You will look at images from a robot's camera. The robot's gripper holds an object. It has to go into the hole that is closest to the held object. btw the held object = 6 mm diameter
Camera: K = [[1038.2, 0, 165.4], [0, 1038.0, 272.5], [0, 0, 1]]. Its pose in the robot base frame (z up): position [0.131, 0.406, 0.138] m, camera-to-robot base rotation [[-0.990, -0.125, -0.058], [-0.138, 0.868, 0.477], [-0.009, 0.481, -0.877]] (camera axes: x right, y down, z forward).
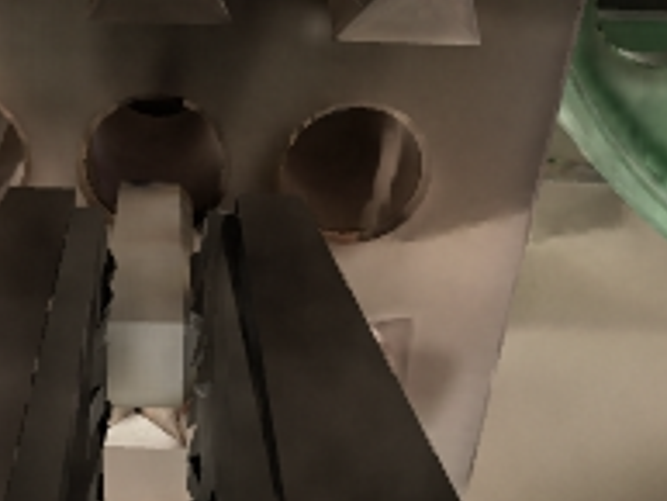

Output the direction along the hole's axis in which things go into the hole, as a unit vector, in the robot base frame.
[0.00, 0.00, -1.00]
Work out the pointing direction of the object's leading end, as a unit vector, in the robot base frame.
[0.00, 0.09, -1.00]
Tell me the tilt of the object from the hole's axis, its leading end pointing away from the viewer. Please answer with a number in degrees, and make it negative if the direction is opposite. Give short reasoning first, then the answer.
If it were straight, the object would be seen about 26° from end-on
It's seen about 21° from end-on
Its rear end leans 26 - 21 = 5° toward the viewer, so its leading end points away from the viewer
So: 5
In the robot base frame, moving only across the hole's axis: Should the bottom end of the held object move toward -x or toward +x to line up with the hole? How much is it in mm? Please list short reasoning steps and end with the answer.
Move to the right ≈ -0.3 mm, along [-1.00, -0.09, 0.00]
Move away from the viewer ≈ -3.9 mm, along [-0.09, 1.00, 0.00]
x: -0.3 × -1.0 + -3.9 × -0.09 = 0.7 mm
So: +x, 0.7 mm
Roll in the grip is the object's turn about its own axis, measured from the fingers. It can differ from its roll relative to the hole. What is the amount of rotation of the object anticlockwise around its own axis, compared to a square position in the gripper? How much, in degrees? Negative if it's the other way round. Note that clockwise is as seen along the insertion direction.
1
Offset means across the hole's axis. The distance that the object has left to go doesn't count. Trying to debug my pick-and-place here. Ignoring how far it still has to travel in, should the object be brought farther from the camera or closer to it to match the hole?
Closer
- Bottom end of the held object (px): [155, 214]
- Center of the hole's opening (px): [153, 168]
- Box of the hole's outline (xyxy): [83, 100, 224, 231]
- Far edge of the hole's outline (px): [151, 232]
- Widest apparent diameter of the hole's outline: 142 px
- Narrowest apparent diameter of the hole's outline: 130 px
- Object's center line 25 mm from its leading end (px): [151, 353]
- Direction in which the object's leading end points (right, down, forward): [0.00, -0.40, 0.91]
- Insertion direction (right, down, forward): [0.01, -0.48, 0.88]
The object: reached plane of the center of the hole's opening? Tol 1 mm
Yes
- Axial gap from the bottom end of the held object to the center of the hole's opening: 0.9 mm
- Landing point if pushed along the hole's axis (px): [155, 210]
